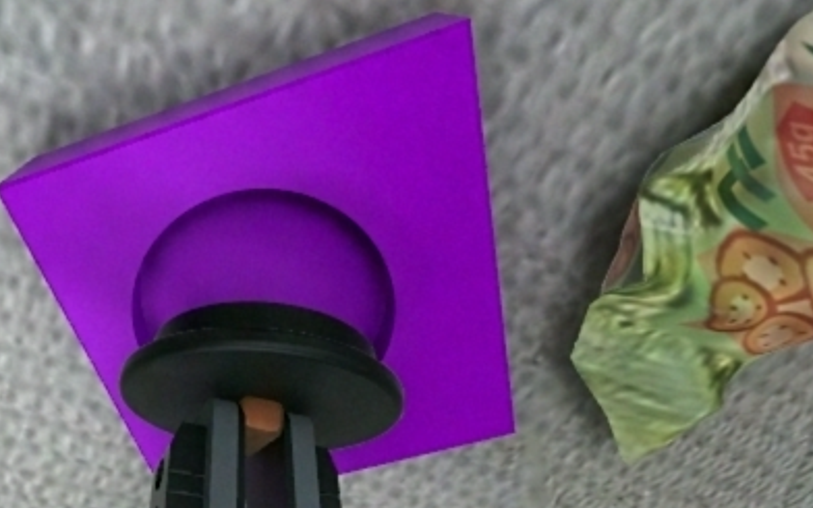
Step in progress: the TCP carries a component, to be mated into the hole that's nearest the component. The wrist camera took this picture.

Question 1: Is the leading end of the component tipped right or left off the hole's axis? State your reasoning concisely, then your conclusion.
Leading end at (264, 358)
10 mm back along its center line: (261, 400)
If it were straight, that would be at (264, 382)
The difference has a component of 3.5 px left
At about 4.79 px/mm, that's 3.5 / 4.79 = 0.7 mm
Its tail end leans asin(0.7 / 10) = 4° that way, so its leading end points right
=> right
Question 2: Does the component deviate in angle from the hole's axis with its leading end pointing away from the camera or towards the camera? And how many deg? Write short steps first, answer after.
If it were straight, the component would be seen about 30° from end-on
It's seen about 64° from end-on
Its tail end leans 64 - 30 = 34° away from the camera, so its leading end points towards the camera
=> towards, 34 degrees
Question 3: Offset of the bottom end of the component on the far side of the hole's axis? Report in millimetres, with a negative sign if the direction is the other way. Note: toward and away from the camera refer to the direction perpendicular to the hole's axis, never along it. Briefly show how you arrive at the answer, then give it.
Leading end at (264, 358), hole at (263, 322)
Gap along the axis ≈ 15.5 mm
Pushed straight in, it lands at (264, 325)
Its miss has a component of 3.0 px away from the camera
Scale that way ≈ 3.78 px/mm
Offset = 3.0 / 3.78 = 0.8 mm
=> 0.8
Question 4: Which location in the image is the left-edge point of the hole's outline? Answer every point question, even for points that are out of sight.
(132, 322)
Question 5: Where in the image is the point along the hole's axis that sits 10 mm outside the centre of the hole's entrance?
(263, 343)
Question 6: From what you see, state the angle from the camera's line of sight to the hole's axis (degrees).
27 degrees
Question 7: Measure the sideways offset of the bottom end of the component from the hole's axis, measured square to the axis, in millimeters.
0.8 mm
